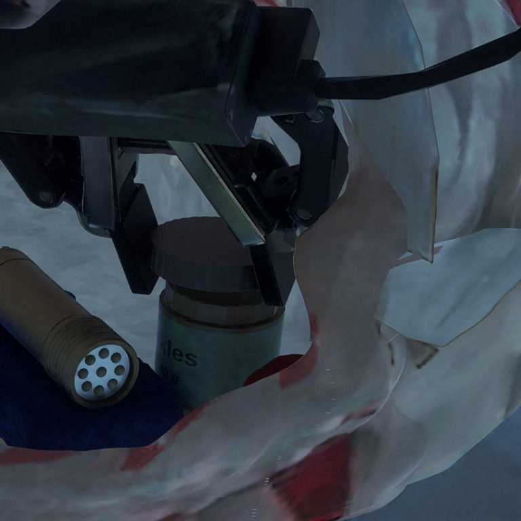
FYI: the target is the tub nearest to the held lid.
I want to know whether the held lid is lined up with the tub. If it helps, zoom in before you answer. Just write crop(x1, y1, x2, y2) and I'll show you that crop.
crop(80, 160, 340, 420)
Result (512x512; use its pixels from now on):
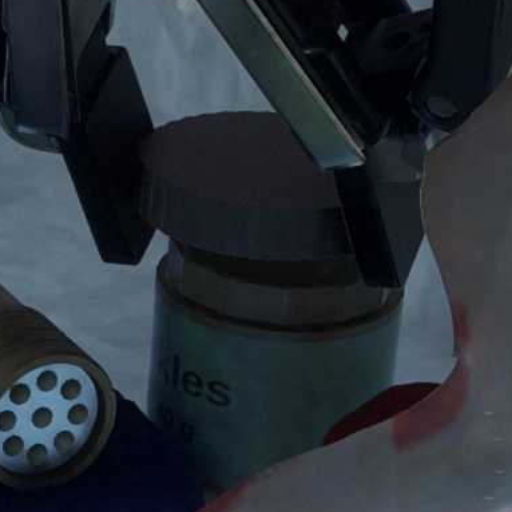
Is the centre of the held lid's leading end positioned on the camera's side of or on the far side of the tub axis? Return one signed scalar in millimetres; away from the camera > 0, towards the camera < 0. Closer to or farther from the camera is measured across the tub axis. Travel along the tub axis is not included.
-4.7
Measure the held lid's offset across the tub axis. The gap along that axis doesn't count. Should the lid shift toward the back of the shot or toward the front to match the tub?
Toward the back
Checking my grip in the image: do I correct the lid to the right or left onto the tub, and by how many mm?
Right, 3.9 mm
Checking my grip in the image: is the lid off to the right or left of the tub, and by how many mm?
Left, 3.9 mm
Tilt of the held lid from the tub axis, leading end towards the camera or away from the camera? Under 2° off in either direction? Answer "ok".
ok
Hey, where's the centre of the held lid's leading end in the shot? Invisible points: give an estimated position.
(265, 208)
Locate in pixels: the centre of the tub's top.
(283, 241)
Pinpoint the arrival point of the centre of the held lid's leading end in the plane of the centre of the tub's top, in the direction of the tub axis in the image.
(262, 250)
